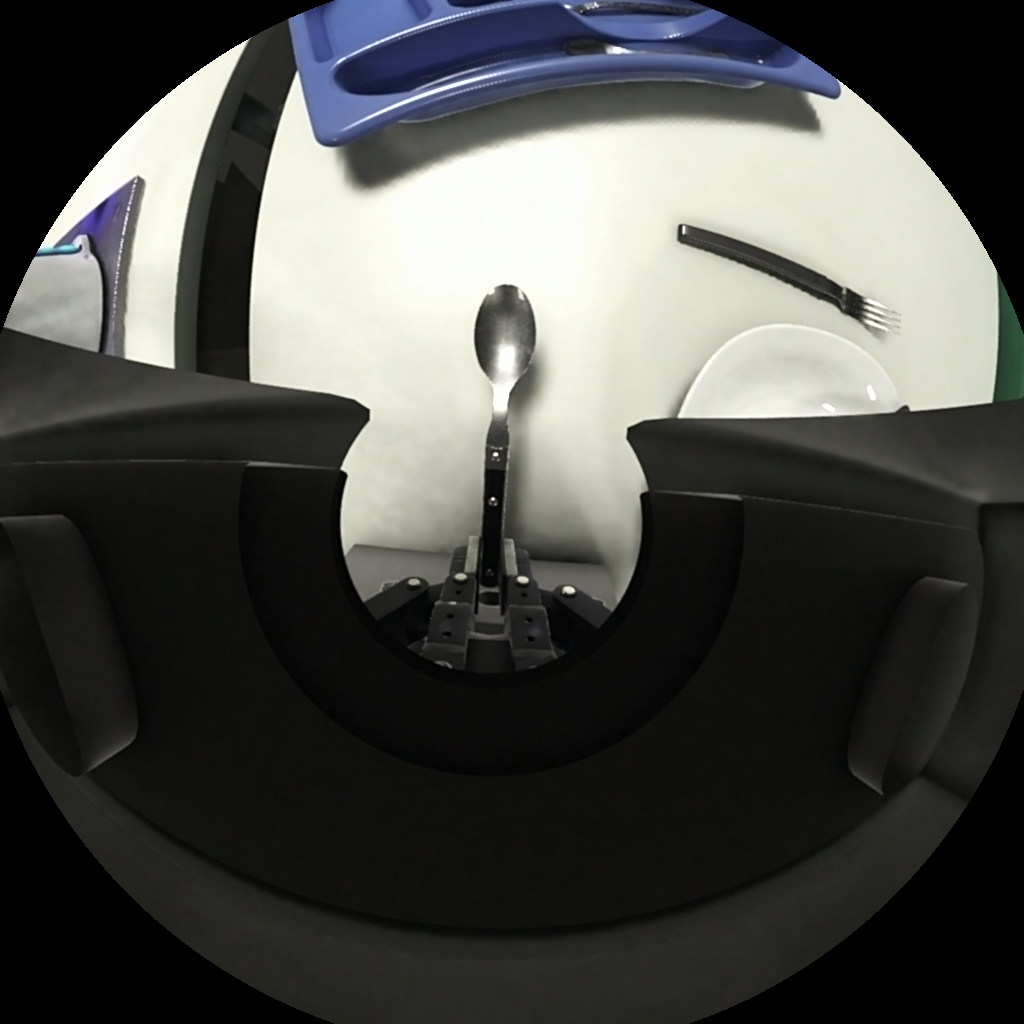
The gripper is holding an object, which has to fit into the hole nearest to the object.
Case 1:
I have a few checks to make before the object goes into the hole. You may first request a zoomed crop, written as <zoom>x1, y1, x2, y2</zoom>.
<zoom>410, 500, 570, 660</zoom>
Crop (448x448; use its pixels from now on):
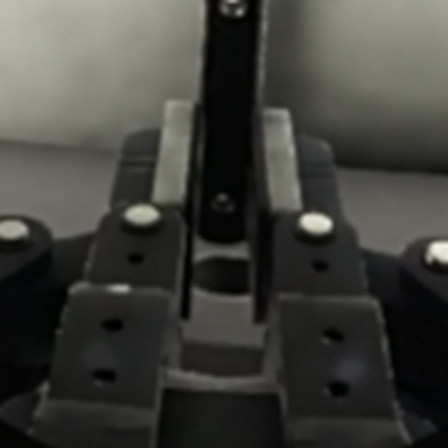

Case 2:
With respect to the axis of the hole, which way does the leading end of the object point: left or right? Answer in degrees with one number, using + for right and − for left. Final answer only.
0

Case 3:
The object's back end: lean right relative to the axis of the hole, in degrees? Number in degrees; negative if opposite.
0
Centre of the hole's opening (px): (229, 275)
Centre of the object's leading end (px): (222, 243)
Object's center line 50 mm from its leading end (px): (234, 7)
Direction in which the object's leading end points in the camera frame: [-0.07, 0.91, 0.40]
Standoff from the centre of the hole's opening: 9.5 mm
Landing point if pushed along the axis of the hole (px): (220, 282)
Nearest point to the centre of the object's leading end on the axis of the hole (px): (231, 237)
